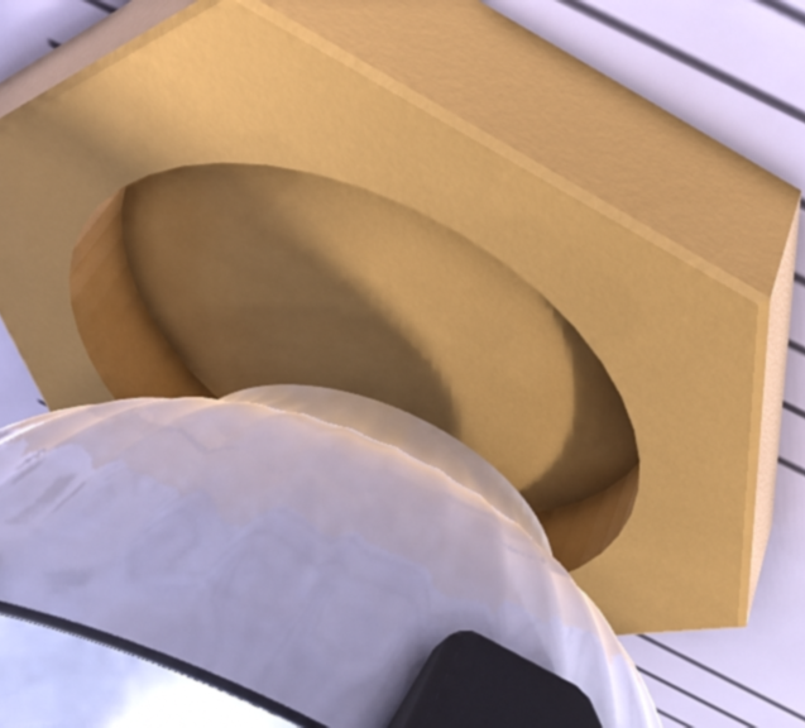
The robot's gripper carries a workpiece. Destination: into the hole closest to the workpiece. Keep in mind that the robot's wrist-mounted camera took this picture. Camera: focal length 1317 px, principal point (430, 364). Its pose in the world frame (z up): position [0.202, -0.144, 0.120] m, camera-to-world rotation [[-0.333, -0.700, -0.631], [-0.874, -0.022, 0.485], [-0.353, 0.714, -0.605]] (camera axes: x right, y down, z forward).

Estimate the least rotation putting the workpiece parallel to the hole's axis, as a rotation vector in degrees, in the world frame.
[-2, -2, 0]

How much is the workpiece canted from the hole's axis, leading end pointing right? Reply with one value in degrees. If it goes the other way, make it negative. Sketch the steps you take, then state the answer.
Leading end at (362, 526)
20 mm back along its center line: (305, 647)
If it were straight, that would be at (302, 649)
The difference has a component of 1.6 px right
At about 7.87 px/mm, that's 1.6 / 7.87 = 0.2 mm
Its back end leans asin(0.2 / 20) = 1° that way, so its leading end points left
=> -1

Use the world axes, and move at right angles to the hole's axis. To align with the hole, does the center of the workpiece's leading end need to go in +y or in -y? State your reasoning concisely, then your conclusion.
Move right ≈ -10.1 mm, along [-0.63, -0.78, 0.00]
Move away from the camera ≈ -7.2 mm, along [-0.78, 0.63, 0.00]
y: -10.1 × -0.78 + -7.2 × 0.63 = 3.3 mm
=> +y

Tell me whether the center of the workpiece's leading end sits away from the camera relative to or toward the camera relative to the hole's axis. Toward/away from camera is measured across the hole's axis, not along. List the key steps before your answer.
Leading end at (362, 526), hole at (342, 405)
Gap along the axis ≈ 11.3 mm
Pushed straight in, it lands at (393, 463)
Its miss has a component of 28.2 px away from the camera
Scale that way ≈ 3.94 px/mm
Offset = 28.2 / 3.94 = 7.2 mm
=> Away

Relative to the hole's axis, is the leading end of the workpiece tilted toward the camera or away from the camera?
Away

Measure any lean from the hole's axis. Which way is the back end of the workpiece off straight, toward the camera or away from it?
Toward the camera, by 3°.

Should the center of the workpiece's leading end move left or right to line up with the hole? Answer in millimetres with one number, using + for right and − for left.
-10.1

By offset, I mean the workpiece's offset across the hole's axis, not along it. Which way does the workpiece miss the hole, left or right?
right
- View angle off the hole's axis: 56 degrees
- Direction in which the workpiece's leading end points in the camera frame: [0.33, -0.69, 0.65]
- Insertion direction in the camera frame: [0.35, -0.71, 0.60]
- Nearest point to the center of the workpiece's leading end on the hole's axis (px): (308, 468)
